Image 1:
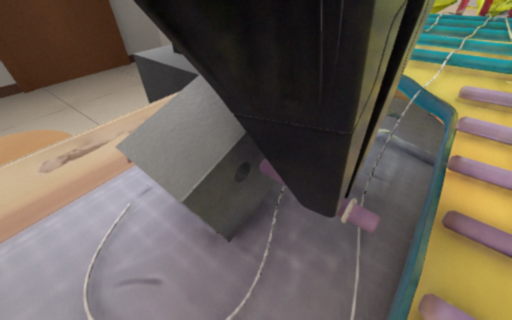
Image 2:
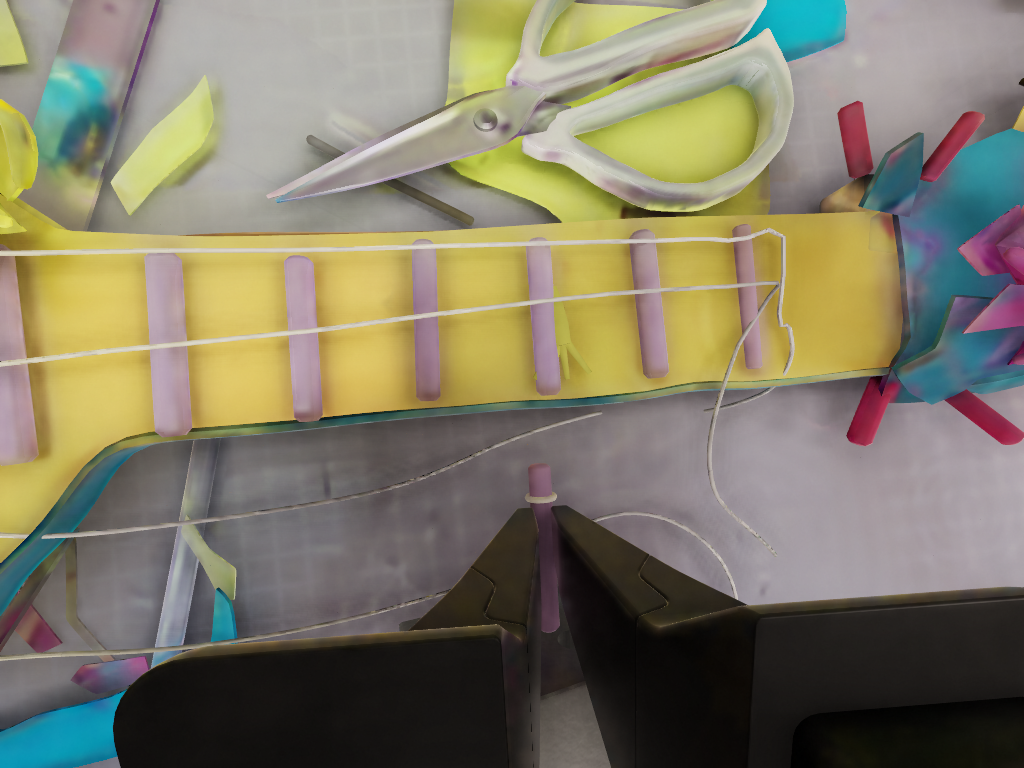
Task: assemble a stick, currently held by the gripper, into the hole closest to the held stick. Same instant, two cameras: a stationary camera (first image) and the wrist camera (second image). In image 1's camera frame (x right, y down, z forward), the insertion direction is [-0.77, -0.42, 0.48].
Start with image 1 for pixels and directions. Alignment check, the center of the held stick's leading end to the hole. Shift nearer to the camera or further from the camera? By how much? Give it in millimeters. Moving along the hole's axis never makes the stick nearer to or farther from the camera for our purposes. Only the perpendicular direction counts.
nearer, 3 mm
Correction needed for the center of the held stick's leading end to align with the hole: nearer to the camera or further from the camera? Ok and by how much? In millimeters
nearer, 3 mm
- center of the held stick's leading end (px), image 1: [263, 164]
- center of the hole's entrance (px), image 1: [242, 172]
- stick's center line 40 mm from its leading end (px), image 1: [377, 225]
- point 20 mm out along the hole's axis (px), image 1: [289, 200]
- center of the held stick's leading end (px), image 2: [548, 628]
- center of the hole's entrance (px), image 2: [574, 639]
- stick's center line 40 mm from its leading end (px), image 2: [538, 464]
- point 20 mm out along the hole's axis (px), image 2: [569, 557]
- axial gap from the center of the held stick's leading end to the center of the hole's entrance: 4 mm
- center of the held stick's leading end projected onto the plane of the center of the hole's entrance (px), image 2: [549, 645]
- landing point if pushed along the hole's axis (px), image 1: [254, 159]
